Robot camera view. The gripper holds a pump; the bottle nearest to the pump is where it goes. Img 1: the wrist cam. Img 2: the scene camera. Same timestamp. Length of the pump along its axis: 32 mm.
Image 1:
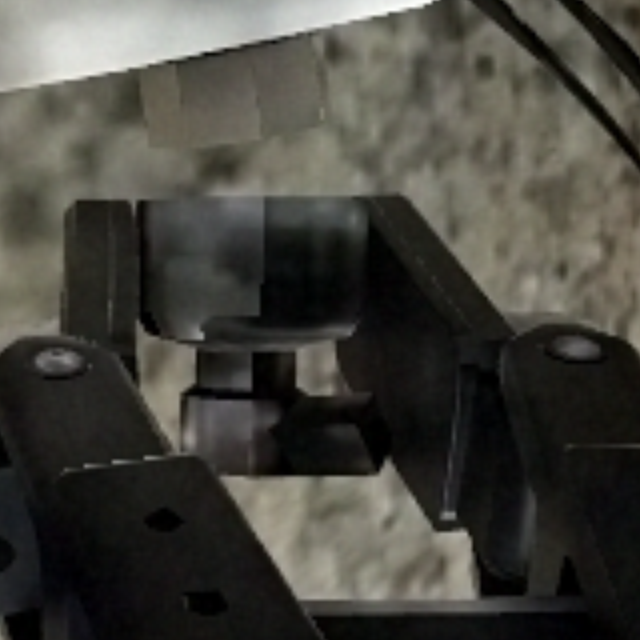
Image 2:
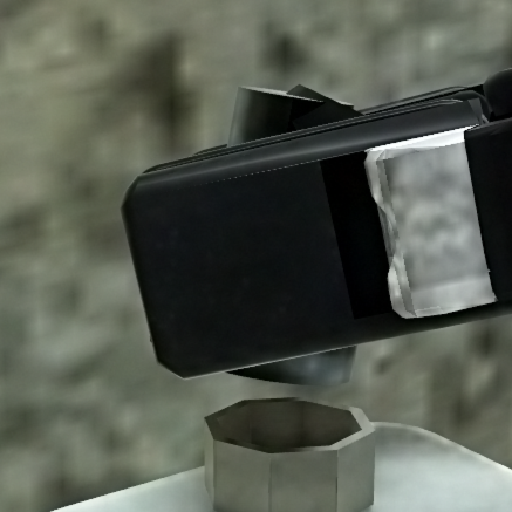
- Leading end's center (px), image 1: (251, 195)
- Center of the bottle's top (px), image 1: (241, 132)
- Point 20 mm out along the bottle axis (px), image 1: (266, 313)
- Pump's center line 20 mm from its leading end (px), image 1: (245, 375)
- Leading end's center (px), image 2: (248, 361)
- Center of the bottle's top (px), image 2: (288, 424)
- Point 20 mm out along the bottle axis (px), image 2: (290, 255)
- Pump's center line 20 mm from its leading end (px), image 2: (278, 187)
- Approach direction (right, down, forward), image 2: [0.05, 0.93, 0.36]
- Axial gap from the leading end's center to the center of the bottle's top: 8 mm
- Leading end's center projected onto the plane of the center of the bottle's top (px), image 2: (248, 424)
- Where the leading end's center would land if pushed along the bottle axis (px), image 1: (241, 127)
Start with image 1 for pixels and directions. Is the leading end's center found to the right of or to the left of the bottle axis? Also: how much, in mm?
0 mm
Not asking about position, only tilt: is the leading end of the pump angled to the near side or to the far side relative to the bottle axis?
Far side
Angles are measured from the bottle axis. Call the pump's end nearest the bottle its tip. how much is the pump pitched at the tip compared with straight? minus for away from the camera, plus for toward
-9°
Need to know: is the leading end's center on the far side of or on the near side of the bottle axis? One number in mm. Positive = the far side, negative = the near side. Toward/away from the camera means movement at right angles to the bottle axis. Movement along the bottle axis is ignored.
+5
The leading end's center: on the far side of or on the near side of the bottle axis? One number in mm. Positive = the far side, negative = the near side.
+5
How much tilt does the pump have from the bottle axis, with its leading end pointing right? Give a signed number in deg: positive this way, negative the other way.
+10
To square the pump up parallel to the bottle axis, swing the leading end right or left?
Left
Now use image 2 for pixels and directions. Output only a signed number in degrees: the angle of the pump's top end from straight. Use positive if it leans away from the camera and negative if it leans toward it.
10
